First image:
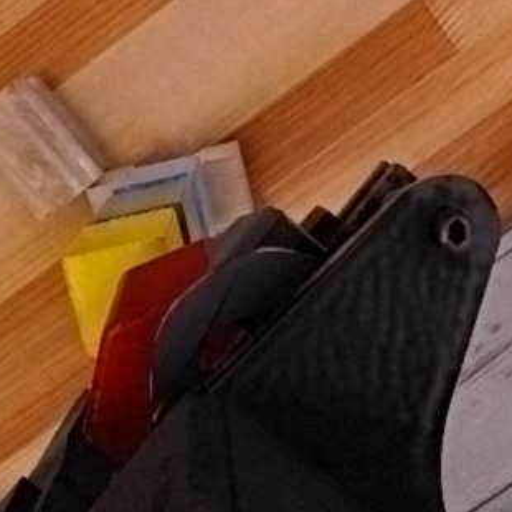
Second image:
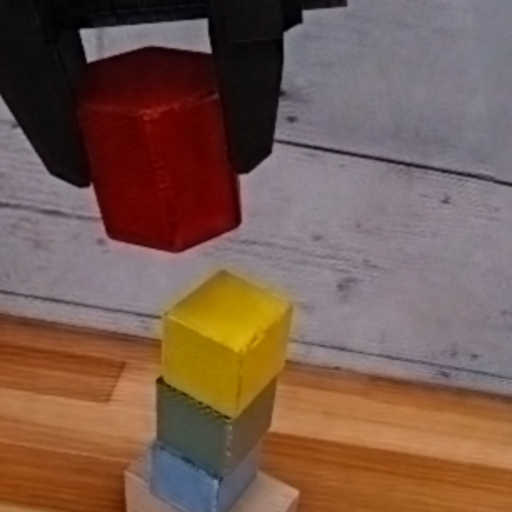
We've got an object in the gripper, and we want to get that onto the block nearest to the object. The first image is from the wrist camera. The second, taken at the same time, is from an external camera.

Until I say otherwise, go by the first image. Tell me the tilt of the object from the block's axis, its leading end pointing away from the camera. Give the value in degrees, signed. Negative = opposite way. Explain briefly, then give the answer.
Leading end at (196, 326)
10 mm back along its center line: (197, 340)
If it were straight, that would be at (192, 347)
The difference has a component of 7.2 px closer to the camera
At about 4.31 px/mm, that's 7.2 / 4.31 = 1.7 mm
Its rear end leans asin(1.7 / 10) = 10° that way, so its leading end points farther from the camera
Answer: +10

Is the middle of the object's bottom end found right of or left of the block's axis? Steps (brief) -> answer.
Leading end at (196, 326), block at (124, 300)
Gap along the axis ≈ 23.8 mm
Pushed straight on, it lands at (202, 285)
Its miss has a component of 71.3 px right
Scale that way ≈ 3.75 px/mm
Offset = 71.3 / 3.75 = 19.0 mm
Answer: Right

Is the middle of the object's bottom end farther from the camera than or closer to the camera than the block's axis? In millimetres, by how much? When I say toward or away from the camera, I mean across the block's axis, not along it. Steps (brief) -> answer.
The first image: leading end at (196, 326), block at (124, 300)
The second image: leading end at (175, 212), block at (230, 306)
Let g be the gap along the axis, d the offset away from the first image's camera, and s the offset to the right in the first image
s ≈ 19.0 mm
In the first image it looks -0.4 mm out along the axis: 0.43 g + 0.9 d - 0.1 s = -0.4
In the second image it looks 25.9 mm out along the axis: 0.77 g + 0.31 d + 0.55 s = 25.9
Solving: g = 24.0 mm, d = -9.8 mm
Answer: Closer, 9.8 mm

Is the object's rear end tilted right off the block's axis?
Yes
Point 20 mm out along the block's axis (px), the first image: (109, 335)
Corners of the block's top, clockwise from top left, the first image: (58, 259), (162, 237), (187, 339), (86, 361)
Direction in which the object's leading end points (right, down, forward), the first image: [-0.13, -0.01, 0.99]
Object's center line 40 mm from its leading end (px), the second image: (149, 78)
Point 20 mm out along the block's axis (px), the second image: (234, 252)
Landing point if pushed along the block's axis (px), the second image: (174, 277)

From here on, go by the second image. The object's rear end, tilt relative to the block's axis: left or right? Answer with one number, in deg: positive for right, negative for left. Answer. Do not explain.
-10
